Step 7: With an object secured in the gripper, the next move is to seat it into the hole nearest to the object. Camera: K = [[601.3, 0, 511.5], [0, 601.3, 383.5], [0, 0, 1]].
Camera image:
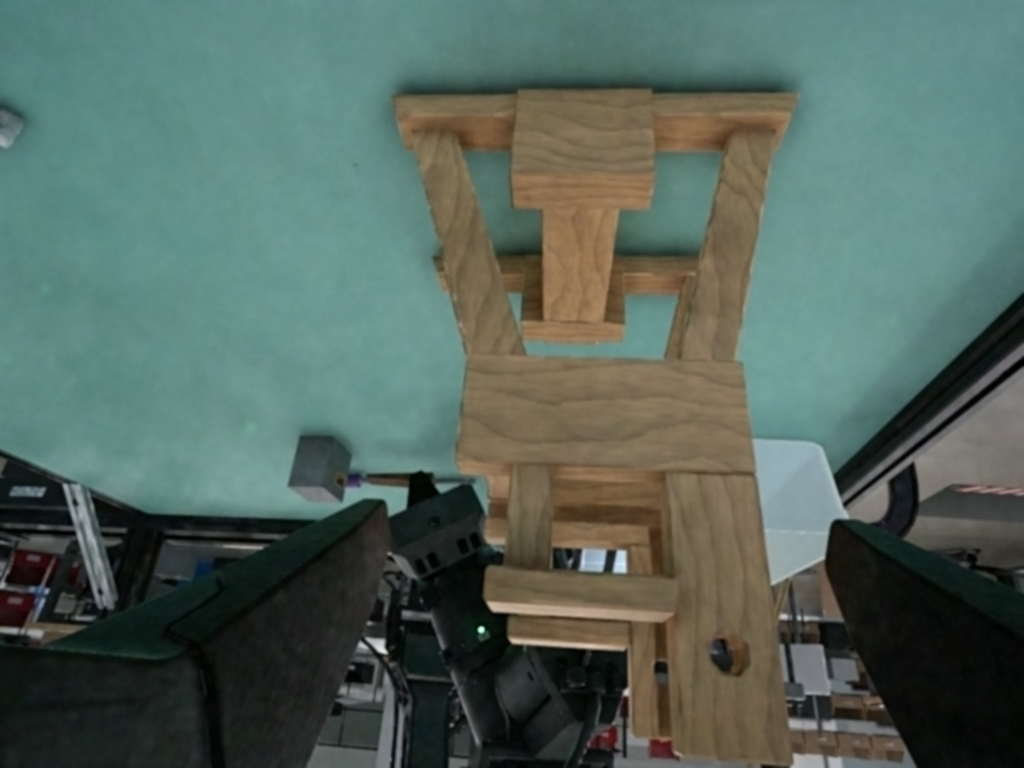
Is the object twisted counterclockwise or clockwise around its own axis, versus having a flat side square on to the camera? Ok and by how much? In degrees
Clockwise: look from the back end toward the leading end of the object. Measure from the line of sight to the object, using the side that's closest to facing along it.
Clockwise, 27°
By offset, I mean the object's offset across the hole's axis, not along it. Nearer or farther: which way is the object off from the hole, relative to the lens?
Farther
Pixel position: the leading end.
(368, 479)
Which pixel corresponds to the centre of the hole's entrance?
(340, 480)
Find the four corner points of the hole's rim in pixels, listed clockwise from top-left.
(337, 472), (345, 479), (343, 488), (335, 482)
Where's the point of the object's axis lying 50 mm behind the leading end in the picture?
(429, 480)
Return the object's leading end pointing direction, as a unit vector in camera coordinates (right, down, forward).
[-0.99, -0.01, 0.12]
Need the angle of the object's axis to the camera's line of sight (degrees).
70°
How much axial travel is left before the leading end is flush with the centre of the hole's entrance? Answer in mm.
22.0 mm
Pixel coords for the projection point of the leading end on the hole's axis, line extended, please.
(366, 481)
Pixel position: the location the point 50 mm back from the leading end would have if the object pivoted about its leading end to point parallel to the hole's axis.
(428, 480)
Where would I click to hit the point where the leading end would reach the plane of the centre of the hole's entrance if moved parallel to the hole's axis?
(342, 478)
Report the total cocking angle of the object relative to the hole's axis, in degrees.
1°
